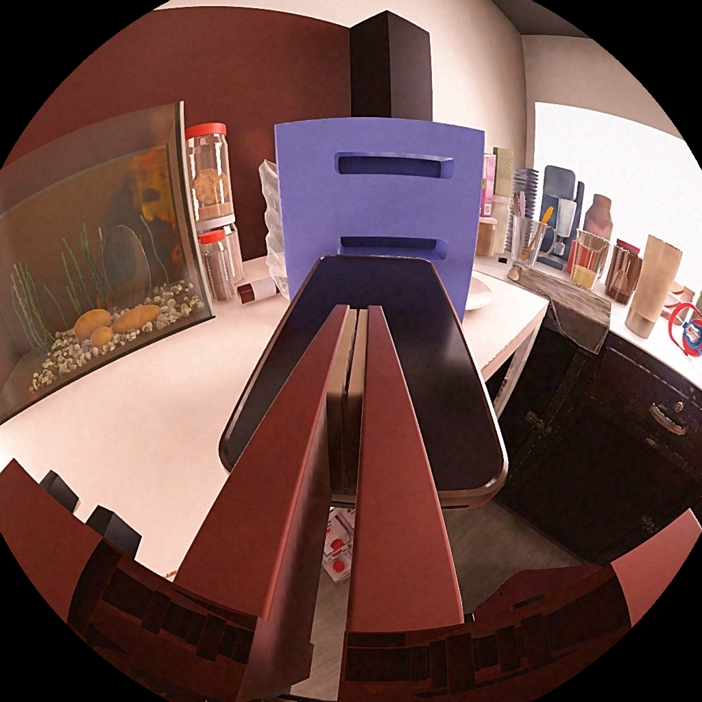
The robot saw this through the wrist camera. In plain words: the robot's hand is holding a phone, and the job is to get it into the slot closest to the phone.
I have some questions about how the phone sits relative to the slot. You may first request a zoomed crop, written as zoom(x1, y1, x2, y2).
zoom(260, 190, 550, 480)
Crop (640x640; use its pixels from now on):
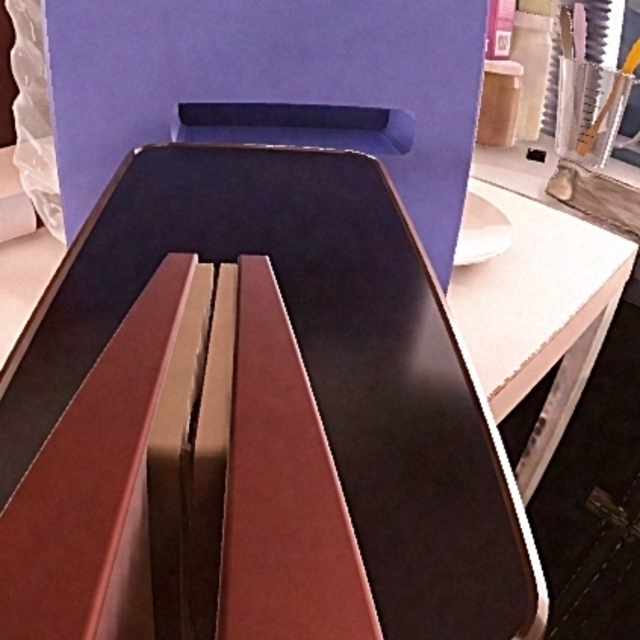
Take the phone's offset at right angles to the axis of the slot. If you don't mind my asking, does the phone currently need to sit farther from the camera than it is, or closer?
closer
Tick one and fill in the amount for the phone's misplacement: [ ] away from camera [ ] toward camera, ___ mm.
Away from camera, 1.5 mm
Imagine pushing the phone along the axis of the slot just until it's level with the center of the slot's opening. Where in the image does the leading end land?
(252, 144)
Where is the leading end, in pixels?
(255, 157)
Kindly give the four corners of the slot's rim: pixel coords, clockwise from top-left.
(170, 103), (416, 110), (411, 156), (171, 149)
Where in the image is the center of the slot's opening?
(295, 127)
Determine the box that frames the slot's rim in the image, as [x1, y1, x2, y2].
[170, 103, 416, 156]
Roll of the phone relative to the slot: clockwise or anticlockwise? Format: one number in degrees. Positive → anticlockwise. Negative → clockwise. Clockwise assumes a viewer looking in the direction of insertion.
-0.9
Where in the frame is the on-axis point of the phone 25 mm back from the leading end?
(253, 187)
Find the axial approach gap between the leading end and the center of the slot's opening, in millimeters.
15.9
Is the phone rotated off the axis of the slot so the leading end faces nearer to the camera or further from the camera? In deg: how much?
1.4 degrees nearer
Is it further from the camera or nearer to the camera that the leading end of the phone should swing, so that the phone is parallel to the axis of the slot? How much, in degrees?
1.4 degrees further
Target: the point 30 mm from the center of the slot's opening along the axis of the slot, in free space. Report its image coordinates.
(307, 152)
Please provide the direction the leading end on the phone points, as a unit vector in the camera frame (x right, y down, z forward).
[0.09, -0.61, 0.78]
